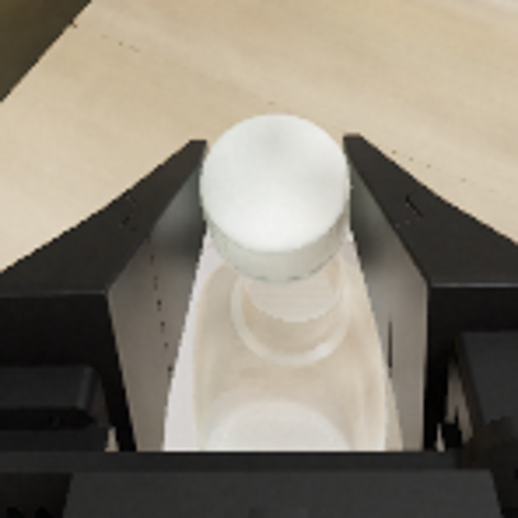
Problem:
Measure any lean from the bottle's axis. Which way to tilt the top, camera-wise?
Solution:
Away from the camera.

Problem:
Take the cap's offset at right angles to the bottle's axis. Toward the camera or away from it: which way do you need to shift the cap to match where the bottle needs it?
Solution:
Toward

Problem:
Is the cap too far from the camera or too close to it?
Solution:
Too far from the camera, by 6.3 mm.

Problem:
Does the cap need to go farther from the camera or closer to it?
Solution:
Closer to the camera, by 6.3 mm.

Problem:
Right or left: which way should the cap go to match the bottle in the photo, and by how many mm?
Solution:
Right, 4.2 mm

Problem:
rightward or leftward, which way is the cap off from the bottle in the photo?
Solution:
leftward

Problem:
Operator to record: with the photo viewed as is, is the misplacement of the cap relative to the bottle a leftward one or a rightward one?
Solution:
Leftward
